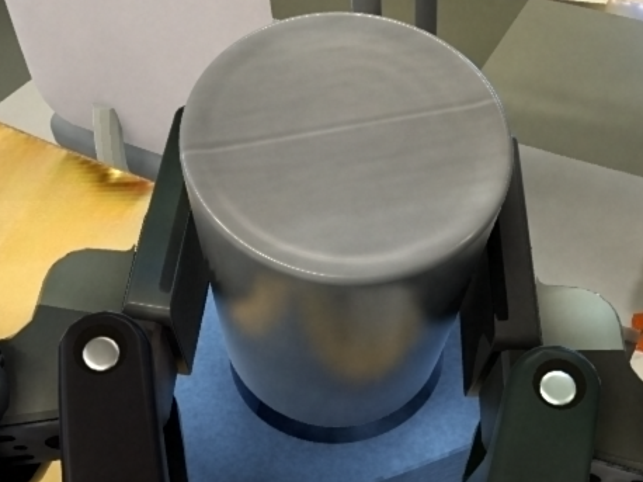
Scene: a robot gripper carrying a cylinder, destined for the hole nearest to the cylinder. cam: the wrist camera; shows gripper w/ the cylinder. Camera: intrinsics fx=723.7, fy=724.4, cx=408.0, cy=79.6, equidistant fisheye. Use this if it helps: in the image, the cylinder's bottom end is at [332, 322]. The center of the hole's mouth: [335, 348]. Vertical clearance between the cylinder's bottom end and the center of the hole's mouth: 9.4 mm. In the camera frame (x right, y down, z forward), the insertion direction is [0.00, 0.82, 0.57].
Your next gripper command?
Tilt the cylinder's upper end 5° left and 14° to the far side, pivoting on its lower end. Then slide it straight in.
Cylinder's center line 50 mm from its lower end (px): [347, 182]
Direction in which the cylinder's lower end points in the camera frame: [-0.13, 0.67, 0.73]
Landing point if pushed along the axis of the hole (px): [336, 348]
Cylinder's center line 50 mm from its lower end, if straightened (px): [308, 122]
